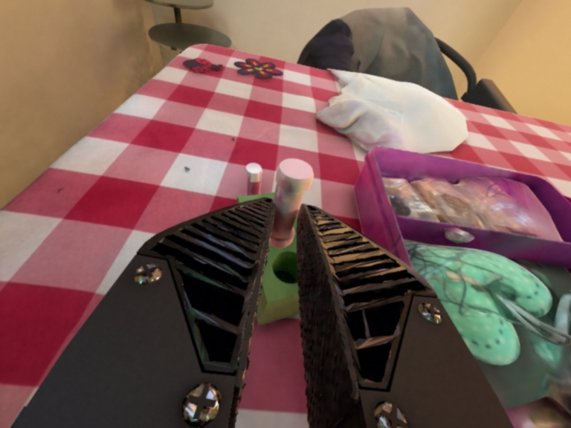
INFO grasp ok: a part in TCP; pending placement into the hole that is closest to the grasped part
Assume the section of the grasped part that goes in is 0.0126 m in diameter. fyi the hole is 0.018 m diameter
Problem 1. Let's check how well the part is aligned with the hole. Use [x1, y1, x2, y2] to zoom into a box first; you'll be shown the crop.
[160, 130, 360, 330]
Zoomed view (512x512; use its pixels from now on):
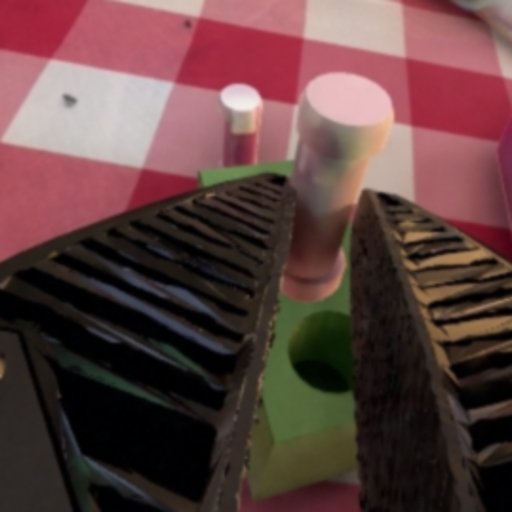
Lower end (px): (305,276)
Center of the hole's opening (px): (332,350)
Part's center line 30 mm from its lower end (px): (337,151)
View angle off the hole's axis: 28°
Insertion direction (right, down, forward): [-0.18, 0.62, 0.76]
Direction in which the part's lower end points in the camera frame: [-0.17, 0.67, 0.73]
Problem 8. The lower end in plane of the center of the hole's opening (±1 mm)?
No
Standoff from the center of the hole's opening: 19 mm
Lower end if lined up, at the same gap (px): (353,301)
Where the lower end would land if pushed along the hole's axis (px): (290,326)
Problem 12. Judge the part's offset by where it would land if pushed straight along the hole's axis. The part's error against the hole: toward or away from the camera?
Away
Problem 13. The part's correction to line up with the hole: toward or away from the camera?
Toward
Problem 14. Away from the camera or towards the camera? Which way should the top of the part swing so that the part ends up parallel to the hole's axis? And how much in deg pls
Towards, 3°
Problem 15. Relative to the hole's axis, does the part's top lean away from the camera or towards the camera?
Away
